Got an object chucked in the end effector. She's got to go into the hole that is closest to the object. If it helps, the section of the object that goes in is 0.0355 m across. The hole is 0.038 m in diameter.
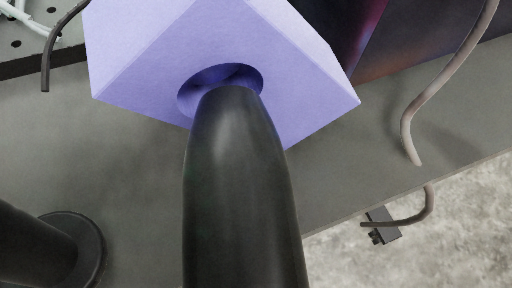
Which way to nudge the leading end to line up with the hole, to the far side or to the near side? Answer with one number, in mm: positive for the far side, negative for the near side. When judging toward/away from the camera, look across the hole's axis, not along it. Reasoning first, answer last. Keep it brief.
Leading end at (229, 101), hole at (221, 94)
Gap along the axis ≈ 7.9 mm
Pushed straight in, it lands at (224, 86)
Its miss has a component of 6.5 px to the near side
Scale that way ≈ 1.43 px/mm
Offset = 6.5 / 1.43 = 4.5 mm
=> 4.5
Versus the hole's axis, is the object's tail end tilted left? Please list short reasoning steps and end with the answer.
Leading end at (229, 101)
50 mm back along its center line: (240, 223)
If it were straight, that would be at (270, 217)
The difference has a component of 30.1 px left
At about 2.96 px/mm, that's 30.1 / 2.96 = 10.2 mm
Its tail end leans asin(10.2 / 50) = 12° that way, so its leading end points right
=> yes
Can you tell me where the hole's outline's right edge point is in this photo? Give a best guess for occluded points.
(263, 80)
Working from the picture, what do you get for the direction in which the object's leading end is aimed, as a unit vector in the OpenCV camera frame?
[-0.11, -0.88, 0.46]
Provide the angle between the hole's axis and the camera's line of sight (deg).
54
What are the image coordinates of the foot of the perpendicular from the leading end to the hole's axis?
(226, 109)
